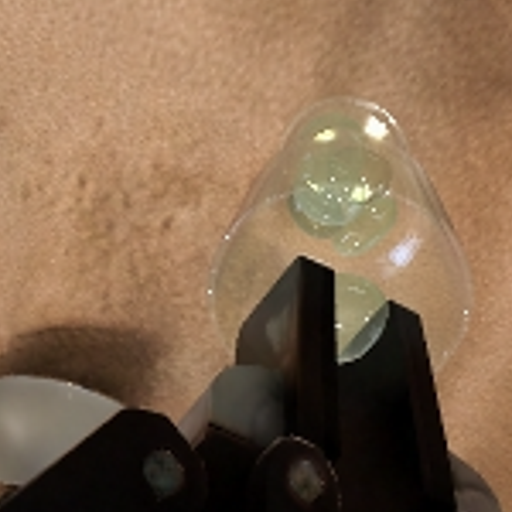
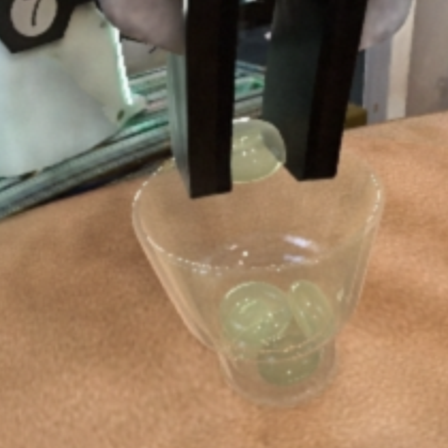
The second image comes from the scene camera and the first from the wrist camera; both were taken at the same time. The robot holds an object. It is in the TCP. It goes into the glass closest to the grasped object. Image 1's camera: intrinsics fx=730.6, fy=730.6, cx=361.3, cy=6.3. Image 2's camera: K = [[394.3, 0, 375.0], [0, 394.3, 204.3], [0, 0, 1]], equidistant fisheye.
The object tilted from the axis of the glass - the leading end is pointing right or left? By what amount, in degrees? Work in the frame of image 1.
Left, 1°

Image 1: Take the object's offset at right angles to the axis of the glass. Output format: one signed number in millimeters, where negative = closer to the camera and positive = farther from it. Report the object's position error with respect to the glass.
-2.4

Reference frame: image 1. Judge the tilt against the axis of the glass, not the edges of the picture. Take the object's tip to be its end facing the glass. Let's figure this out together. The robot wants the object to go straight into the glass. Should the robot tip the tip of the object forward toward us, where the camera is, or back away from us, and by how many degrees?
Back away from us, 2 degrees.

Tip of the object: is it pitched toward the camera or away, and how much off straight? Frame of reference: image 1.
Toward, 2°

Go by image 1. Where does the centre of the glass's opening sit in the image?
(340, 300)

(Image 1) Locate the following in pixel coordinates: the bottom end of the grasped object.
(337, 304)

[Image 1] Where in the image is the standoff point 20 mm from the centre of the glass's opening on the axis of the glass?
(338, 381)

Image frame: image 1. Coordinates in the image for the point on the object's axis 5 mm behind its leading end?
(337, 324)

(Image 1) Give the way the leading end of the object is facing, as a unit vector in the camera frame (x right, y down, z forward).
[-0.03, -0.33, 0.94]

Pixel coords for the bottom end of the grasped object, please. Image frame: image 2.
(243, 165)

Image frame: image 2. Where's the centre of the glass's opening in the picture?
(256, 185)

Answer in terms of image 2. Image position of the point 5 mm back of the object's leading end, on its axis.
(243, 142)

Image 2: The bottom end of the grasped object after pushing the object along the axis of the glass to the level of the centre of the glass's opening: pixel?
(245, 183)

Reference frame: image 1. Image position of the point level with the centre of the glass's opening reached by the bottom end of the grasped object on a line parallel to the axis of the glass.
(338, 289)
